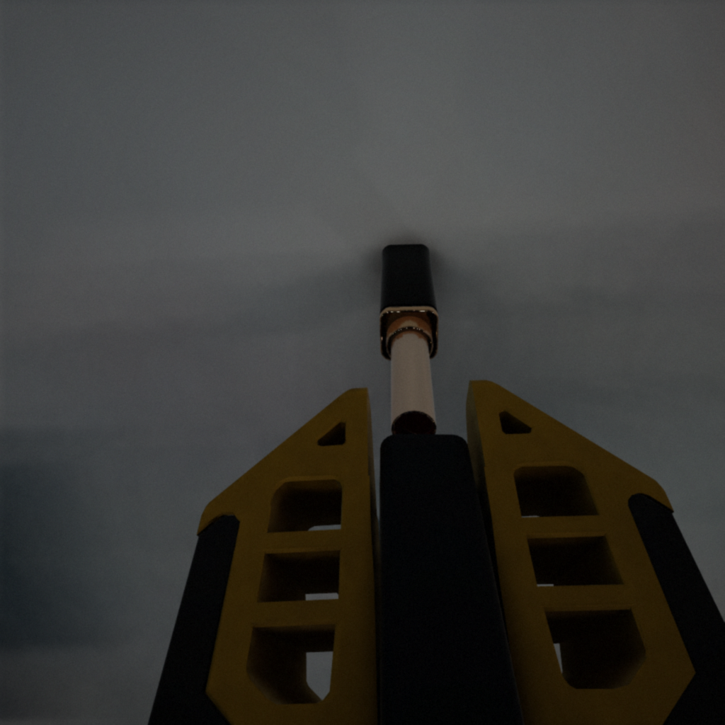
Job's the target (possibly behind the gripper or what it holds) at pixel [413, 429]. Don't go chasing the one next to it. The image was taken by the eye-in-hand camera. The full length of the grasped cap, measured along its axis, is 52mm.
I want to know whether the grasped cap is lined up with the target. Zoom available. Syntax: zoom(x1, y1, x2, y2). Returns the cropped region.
zoom(200, 305, 620, 725)
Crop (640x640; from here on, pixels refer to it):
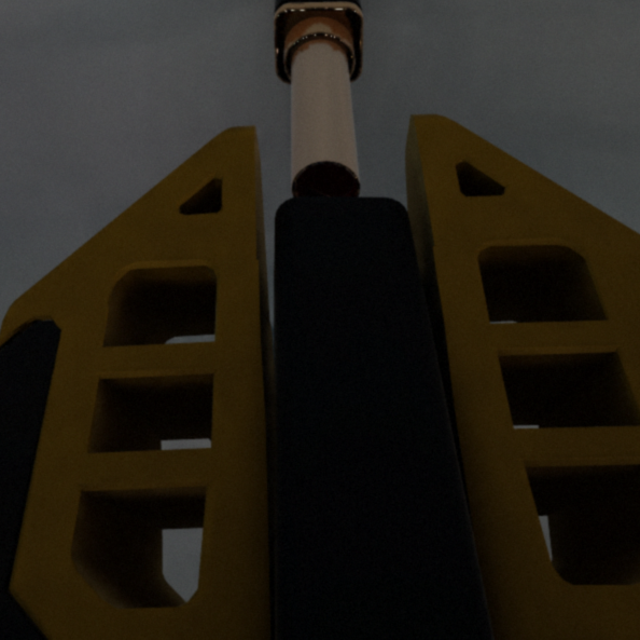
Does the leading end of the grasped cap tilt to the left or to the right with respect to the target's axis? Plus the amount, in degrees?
Left, 1.1°
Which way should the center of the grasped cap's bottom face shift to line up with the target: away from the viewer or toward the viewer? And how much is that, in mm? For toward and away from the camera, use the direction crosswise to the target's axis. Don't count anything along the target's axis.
Away, 6.2 mm
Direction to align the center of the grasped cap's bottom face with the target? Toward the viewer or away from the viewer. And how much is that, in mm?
Away, 6.2 mm
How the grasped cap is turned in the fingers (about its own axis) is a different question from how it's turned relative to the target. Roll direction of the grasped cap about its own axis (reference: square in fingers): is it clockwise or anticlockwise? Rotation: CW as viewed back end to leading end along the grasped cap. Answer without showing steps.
Clockwise
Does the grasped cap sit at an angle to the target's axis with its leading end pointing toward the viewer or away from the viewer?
Away
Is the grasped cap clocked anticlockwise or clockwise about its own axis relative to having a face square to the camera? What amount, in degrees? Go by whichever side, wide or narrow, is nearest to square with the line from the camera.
Clockwise, 6.9°
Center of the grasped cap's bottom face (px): (339, 250)
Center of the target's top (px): (325, 189)
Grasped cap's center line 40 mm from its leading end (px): (371, 578)
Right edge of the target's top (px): (360, 187)
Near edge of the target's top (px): (324, 160)
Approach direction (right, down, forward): [0.04, -0.52, 0.85]
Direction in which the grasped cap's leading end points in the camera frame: [0.02, -0.49, 0.87]
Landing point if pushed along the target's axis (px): (333, 150)
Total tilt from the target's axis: 2.7°
